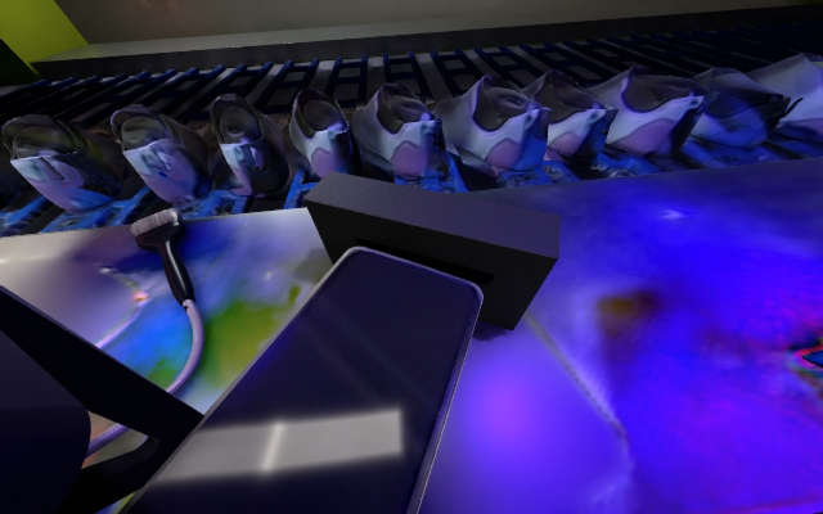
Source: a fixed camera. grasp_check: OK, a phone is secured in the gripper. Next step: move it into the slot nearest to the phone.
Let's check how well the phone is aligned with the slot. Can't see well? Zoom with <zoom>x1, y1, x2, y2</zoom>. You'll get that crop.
<zoom>180, 104, 590, 514</zoom>
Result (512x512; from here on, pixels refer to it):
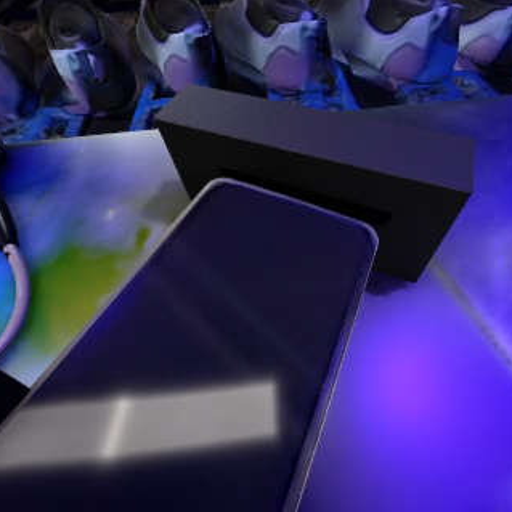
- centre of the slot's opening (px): (299, 195)
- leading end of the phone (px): (293, 203)
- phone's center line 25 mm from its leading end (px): (267, 247)
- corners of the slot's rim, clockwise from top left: (218, 166), (392, 212), (387, 227), (223, 181)
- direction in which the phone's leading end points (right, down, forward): [0.41, -0.67, 0.62]
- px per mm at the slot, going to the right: 2.2
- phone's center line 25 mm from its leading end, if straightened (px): (270, 250)
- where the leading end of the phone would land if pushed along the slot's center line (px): (296, 196)

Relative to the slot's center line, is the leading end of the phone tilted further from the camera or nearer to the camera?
further

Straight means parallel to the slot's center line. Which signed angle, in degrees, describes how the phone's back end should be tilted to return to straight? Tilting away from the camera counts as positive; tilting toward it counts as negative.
+2°

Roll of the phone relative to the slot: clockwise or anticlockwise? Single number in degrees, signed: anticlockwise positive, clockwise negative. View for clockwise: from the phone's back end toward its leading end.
0

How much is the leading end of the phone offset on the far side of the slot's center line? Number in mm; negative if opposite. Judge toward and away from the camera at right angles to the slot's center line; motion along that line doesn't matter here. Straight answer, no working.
1

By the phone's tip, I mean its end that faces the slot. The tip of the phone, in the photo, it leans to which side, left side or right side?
right

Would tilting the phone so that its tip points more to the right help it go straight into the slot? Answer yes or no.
no
